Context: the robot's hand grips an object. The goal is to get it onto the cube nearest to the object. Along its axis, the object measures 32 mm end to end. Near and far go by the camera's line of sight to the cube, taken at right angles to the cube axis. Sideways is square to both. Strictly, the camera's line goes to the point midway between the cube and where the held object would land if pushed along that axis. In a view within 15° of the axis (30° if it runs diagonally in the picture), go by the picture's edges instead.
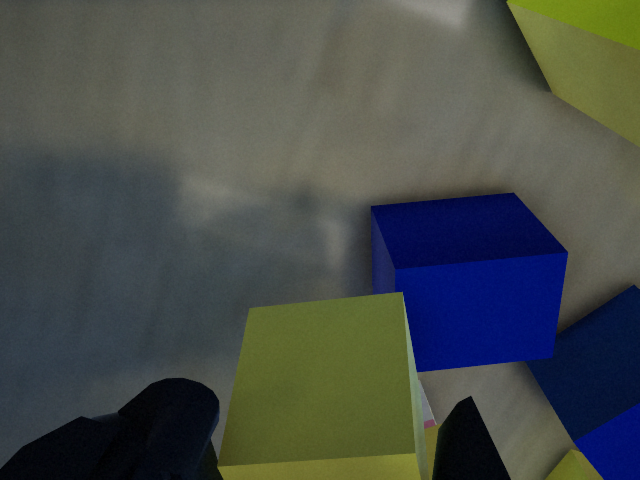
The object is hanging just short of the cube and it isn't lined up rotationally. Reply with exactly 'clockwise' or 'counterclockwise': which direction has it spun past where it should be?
counterclockwise
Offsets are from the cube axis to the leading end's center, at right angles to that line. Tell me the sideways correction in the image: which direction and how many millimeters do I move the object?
Right, 28.4 mm
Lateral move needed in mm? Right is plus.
28.4 mm
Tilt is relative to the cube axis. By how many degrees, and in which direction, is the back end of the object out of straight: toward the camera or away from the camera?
6°, away from the camera
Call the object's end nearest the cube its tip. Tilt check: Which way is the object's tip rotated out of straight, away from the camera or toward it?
The tip is rotated 6° toward the camera.
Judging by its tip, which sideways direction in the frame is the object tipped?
Right
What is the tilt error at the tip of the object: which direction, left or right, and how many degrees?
Right, 12°
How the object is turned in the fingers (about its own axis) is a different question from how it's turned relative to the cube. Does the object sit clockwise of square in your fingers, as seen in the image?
No
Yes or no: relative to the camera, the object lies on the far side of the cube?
No
